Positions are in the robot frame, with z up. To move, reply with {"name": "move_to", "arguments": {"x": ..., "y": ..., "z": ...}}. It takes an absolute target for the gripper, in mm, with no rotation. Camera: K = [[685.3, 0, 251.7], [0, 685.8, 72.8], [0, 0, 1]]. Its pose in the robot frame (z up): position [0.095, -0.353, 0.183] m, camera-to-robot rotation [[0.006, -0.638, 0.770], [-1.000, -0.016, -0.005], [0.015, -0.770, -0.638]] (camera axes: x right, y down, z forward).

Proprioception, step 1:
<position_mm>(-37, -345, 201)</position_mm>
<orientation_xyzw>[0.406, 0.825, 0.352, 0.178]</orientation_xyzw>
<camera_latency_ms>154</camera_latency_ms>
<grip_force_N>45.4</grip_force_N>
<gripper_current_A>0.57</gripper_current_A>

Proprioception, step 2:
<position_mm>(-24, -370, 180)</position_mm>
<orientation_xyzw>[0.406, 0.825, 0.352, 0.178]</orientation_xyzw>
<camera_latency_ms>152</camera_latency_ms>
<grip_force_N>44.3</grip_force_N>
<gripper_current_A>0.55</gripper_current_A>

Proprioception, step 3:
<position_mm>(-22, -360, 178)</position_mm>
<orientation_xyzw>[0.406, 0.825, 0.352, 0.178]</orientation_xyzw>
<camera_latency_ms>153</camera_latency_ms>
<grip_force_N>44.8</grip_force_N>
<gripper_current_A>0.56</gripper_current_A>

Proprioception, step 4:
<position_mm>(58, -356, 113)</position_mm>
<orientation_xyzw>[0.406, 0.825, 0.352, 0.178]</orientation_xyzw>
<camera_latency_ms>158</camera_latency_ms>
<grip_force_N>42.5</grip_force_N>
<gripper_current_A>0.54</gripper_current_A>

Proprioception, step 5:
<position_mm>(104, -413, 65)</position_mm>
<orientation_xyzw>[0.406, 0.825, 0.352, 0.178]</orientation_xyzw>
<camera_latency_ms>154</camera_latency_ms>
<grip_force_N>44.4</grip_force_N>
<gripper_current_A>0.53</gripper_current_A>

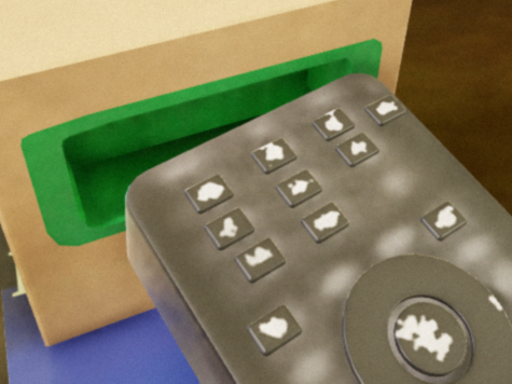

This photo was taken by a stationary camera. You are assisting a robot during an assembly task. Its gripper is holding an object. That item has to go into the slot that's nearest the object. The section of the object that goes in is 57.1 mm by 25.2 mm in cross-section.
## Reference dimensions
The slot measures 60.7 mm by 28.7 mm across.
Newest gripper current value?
0.53 A

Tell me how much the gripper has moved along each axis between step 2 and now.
(128, -43, -115)

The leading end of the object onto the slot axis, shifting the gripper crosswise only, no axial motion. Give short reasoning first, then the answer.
Now at (104, -413, 65)
Move by (-1, 3, -3)
x: 104 - 1 = 103
y: -413 + 3 = -410
z: 65 - 3 = 62
=> {"name": "move_to", "arguments": {"x": 103, "y": -410, "z": 62}}
